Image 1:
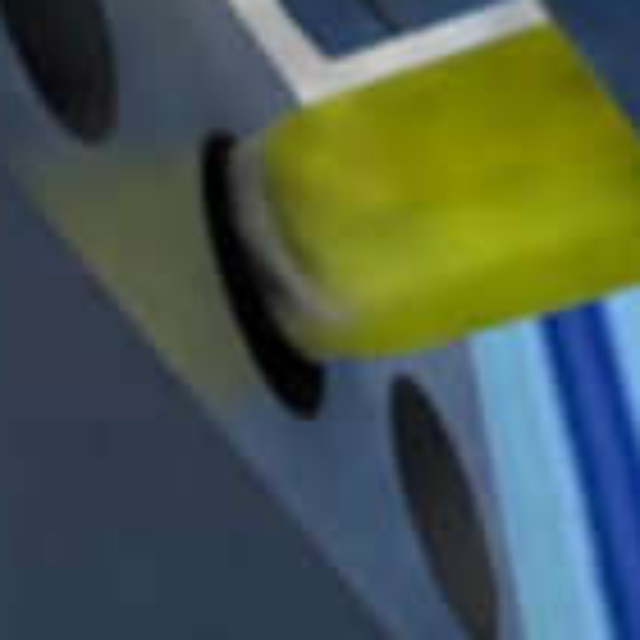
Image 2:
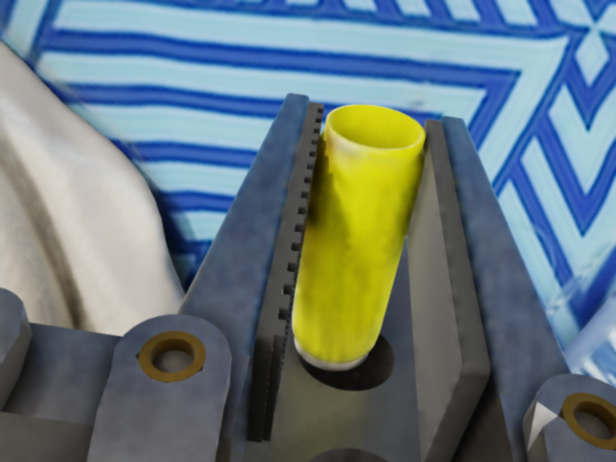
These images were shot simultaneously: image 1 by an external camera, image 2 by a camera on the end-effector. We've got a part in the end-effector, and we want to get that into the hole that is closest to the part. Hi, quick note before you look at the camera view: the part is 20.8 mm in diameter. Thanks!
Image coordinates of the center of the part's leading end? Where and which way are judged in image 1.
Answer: (280, 250)
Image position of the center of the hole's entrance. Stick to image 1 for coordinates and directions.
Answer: (263, 272)
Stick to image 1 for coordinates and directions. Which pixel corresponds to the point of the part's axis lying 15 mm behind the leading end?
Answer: (453, 195)
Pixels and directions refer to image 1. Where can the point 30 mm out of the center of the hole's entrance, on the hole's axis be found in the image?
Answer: (635, 176)
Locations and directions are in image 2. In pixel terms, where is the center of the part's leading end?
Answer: (331, 341)
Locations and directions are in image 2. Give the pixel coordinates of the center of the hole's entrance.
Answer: (345, 352)
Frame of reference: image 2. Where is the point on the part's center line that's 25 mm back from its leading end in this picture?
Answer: (348, 261)
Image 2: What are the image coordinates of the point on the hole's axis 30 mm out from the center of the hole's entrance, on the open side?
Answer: (369, 249)
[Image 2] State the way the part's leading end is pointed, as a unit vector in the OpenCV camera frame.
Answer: [-0.11, 0.80, 0.59]
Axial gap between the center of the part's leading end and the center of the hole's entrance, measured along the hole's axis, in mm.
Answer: 0.8 mm
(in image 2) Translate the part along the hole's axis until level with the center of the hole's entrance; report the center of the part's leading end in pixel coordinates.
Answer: (331, 343)
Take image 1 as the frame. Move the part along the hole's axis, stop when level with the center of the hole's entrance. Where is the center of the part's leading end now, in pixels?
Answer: (271, 252)
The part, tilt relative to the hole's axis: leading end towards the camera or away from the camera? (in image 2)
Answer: Away
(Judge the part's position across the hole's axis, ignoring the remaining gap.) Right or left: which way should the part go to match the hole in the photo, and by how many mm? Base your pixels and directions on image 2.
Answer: Right, 3.8 mm
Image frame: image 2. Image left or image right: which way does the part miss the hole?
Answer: Image left
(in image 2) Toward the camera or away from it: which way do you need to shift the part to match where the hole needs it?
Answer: Toward
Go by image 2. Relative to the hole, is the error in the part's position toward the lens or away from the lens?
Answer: Away from the lens
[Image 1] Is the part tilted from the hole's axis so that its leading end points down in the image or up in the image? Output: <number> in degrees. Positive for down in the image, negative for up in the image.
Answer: 3
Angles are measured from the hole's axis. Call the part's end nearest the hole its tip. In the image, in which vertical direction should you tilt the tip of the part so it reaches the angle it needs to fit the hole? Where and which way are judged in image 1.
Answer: Up
